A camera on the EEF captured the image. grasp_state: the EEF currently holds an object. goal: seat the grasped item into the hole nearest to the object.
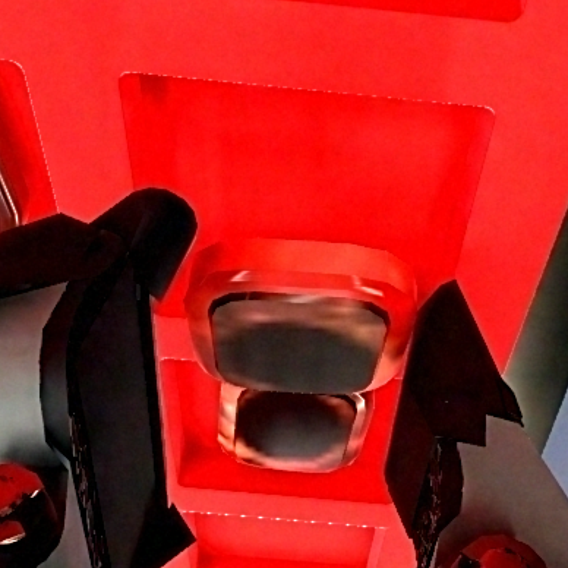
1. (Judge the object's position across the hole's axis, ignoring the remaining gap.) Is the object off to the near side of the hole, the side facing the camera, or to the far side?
far
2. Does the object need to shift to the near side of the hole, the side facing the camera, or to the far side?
near
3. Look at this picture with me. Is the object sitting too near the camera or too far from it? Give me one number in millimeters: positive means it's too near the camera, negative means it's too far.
-3.1 mm
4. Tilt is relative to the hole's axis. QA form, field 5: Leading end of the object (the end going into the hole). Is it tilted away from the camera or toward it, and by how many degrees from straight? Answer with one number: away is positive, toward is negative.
-12.5°
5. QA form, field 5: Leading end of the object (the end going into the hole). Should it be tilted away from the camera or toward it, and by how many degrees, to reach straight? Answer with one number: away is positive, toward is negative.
12.5°
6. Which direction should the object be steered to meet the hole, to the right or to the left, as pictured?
It should be steered to the left.
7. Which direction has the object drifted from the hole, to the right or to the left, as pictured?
It has drifted to the right.
